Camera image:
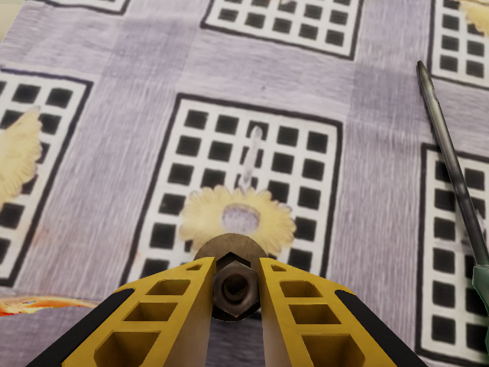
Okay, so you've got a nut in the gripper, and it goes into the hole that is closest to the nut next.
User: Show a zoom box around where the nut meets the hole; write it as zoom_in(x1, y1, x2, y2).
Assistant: zoom_in(200, 250, 310, 360)
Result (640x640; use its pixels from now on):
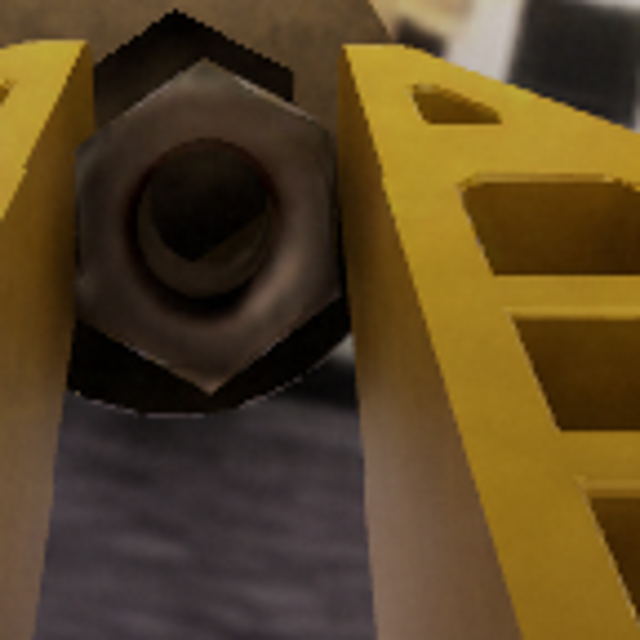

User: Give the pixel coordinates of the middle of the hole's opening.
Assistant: [178, 150]

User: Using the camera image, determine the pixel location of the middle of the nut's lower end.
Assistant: [208, 197]

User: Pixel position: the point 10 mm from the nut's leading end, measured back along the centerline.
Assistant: [205, 217]

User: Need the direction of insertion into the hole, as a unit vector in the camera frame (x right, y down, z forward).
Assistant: [-0.02, 0.21, 0.98]

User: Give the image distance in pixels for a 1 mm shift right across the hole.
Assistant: 12.1

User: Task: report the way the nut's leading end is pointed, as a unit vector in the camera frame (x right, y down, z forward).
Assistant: [-0.02, 0.32, 0.95]

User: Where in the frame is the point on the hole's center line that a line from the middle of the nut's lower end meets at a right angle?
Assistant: [177, 157]

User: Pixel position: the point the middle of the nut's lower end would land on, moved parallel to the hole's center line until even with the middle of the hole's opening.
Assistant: [208, 189]

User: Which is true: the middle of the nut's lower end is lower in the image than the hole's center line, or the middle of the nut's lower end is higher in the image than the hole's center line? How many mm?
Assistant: Lower, 3.0 mm

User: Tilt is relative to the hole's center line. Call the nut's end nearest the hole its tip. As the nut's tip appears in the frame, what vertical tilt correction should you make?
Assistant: Tip tilted up

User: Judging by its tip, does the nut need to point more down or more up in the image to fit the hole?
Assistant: up

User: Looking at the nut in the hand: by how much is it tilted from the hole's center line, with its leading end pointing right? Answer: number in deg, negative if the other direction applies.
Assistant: 0.2

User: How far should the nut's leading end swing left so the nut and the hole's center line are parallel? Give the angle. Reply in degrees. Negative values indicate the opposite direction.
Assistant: 0.2
